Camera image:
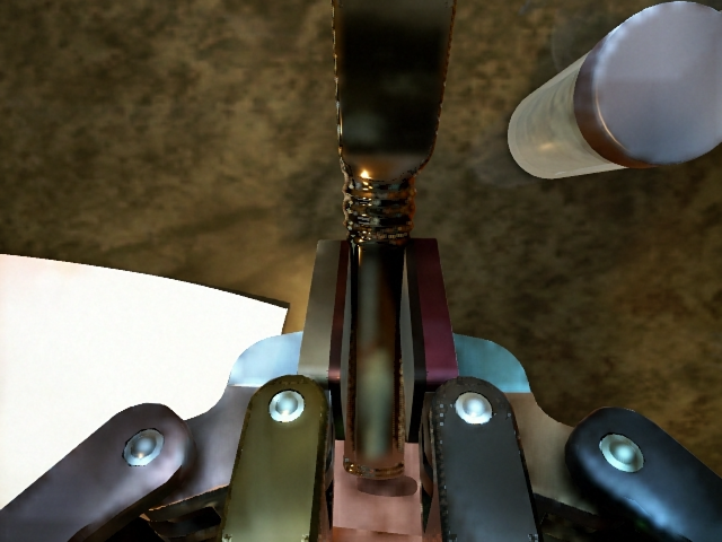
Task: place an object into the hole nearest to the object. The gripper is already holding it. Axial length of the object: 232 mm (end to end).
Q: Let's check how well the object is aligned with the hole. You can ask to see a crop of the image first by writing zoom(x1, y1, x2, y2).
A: zoom(230, 232, 540, 542)
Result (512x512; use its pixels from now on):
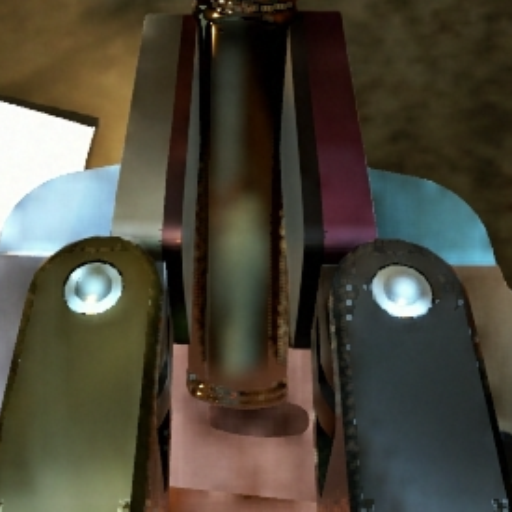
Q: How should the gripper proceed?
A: Swing the object's back end 10.7 deg away from the camera, pivoting on its leading end. Move the object 4.5 mm right and 2.3 mm away from the camera. Then guide it straight in.
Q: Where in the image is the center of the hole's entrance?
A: [257, 416]
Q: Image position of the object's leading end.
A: [236, 392]
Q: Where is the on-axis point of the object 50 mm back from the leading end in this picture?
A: [239, 239]
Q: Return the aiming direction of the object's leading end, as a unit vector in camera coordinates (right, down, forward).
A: [0.01, 0.79, 0.61]
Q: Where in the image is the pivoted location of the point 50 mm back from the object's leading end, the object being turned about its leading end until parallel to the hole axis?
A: [234, 201]
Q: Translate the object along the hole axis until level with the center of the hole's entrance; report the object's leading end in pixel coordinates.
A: [237, 426]
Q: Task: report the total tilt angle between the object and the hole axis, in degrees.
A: 10.7 deg
